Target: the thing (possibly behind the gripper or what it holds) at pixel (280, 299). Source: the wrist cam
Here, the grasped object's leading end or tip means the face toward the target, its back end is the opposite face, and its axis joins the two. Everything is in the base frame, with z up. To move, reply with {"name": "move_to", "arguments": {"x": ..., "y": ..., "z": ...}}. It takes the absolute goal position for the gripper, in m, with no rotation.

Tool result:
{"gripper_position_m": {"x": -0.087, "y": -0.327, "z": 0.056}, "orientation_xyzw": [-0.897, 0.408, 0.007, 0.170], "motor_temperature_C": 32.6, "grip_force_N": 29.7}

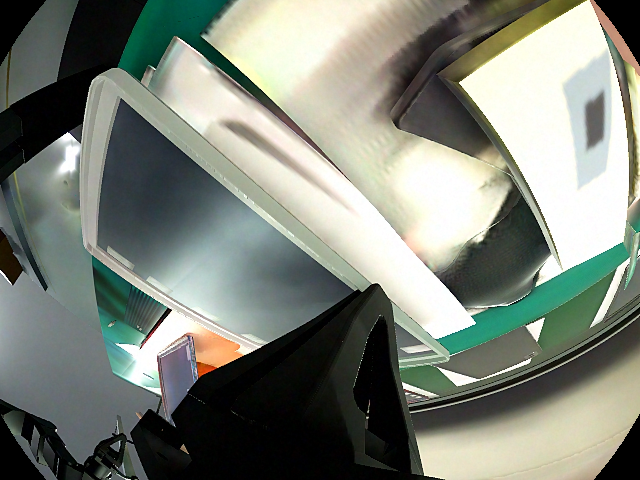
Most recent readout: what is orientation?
[-0.897, 0.408, 0.007, 0.170]

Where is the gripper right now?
{"x": -0.087, "y": -0.327, "z": 0.056}
